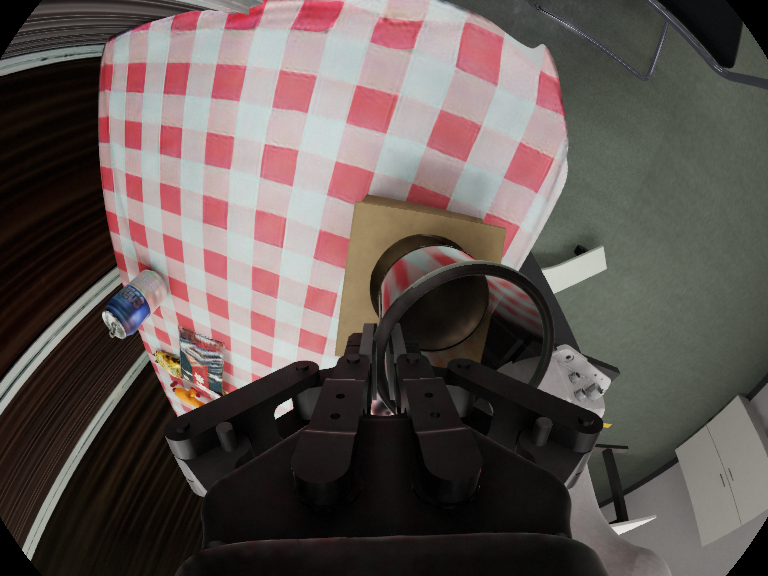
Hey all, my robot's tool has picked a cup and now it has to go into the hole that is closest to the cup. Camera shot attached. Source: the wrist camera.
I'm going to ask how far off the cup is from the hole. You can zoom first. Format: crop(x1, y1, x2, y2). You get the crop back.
crop(340, 170, 570, 400)
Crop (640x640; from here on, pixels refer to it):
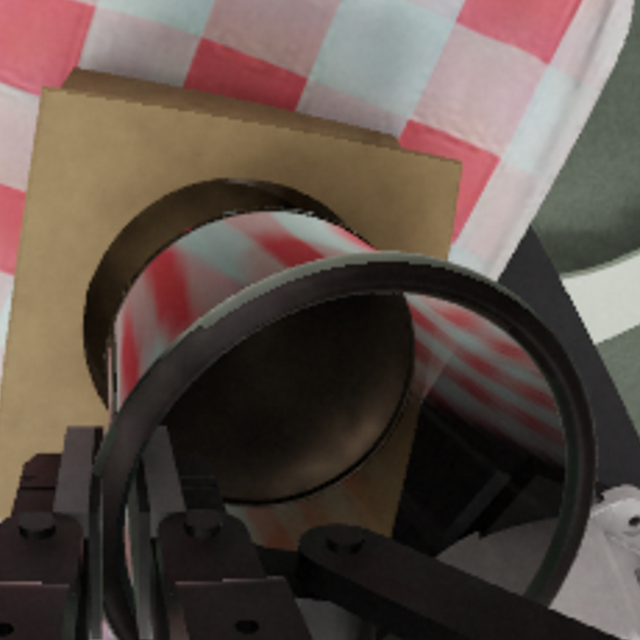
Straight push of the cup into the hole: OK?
Not yet. Tilt the cup's tail end 7° up in the image, pivoting on its leading end. Move the cup 5 mm left and 6 mm up in the image. Then slide it straight in.
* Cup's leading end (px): x=263, y=361
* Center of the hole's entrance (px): x=237, y=330
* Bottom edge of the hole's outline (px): x=233, y=478
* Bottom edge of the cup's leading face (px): x=255, y=504
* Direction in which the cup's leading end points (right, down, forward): [-0.02, -0.26, 0.97]
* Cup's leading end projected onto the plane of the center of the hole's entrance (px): x=254, y=353
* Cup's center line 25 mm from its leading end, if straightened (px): x=285, y=380
